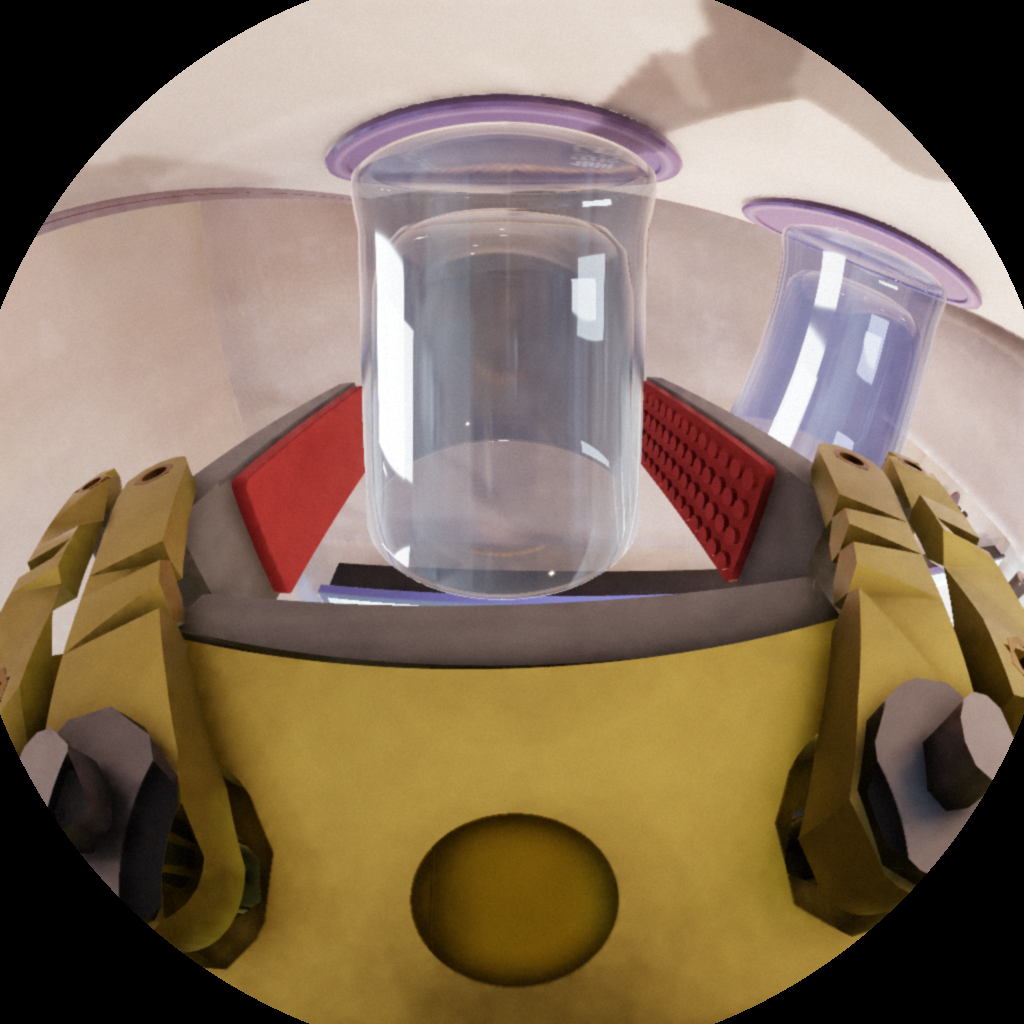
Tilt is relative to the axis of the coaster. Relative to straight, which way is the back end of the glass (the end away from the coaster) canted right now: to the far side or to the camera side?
Camera side
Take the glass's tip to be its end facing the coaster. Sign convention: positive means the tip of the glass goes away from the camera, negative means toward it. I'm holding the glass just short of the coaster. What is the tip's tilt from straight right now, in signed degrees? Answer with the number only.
4
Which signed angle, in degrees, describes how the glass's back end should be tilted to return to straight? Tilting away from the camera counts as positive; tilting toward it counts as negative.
+4°
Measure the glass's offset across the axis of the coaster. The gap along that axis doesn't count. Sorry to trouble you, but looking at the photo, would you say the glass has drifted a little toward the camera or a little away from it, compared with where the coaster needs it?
toward
